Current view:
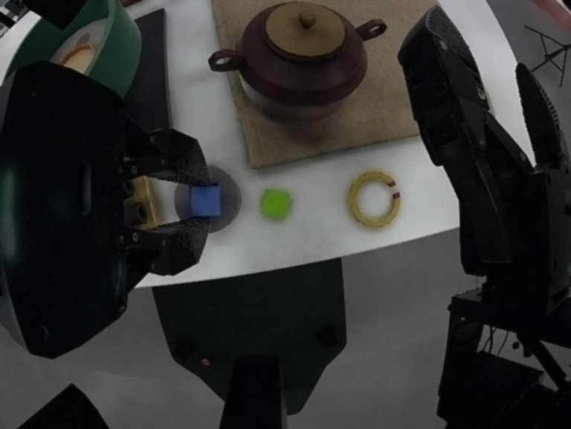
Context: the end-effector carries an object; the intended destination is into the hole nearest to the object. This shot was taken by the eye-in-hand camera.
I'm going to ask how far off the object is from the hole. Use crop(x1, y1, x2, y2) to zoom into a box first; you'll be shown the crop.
crop(160, 140, 260, 240)
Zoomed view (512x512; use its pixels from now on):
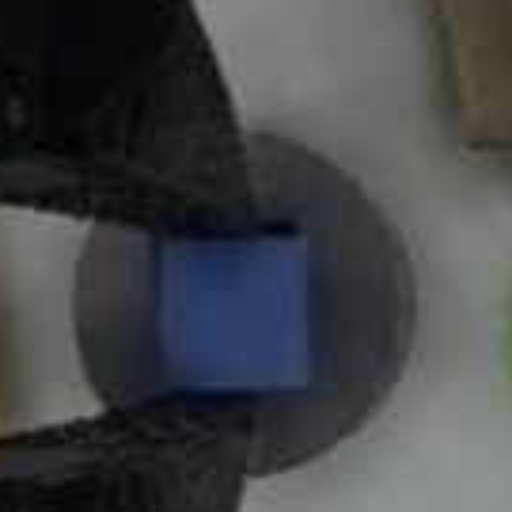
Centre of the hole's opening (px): (229, 305)
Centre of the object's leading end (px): (238, 314)
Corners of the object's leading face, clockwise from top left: (168, 244), (307, 241), (310, 383), (171, 387)
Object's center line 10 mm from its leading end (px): (234, 314)
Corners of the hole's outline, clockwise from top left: (150, 238), (295, 218), (312, 373), (167, 390)
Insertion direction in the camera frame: [-0.05, -0.05, 1.00]
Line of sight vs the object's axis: 4.0 degrees
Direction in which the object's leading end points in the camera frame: [-0.25, -0.05, 0.97]
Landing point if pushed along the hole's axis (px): (248, 314)
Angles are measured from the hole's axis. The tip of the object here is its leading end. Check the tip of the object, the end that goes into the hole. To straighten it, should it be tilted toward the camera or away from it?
Toward the camera
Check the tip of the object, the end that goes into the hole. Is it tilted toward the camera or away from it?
Away from it
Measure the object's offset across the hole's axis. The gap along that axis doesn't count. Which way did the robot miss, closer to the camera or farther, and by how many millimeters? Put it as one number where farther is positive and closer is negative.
-3.6 mm
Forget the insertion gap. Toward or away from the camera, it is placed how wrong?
Too much toward the camera
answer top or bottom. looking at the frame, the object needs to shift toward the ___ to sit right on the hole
top
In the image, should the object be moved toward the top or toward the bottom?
Top
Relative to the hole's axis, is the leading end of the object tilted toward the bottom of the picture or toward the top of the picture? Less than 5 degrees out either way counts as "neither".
neither
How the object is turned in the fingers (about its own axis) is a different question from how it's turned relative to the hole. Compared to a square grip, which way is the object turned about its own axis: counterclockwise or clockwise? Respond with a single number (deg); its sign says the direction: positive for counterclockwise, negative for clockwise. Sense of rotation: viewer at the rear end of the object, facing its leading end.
0.7
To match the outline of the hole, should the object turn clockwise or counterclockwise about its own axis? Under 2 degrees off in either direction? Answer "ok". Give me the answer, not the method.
Counterclockwise
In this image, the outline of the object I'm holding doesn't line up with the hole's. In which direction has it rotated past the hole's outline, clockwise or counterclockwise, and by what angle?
Clockwise, 5.5°.
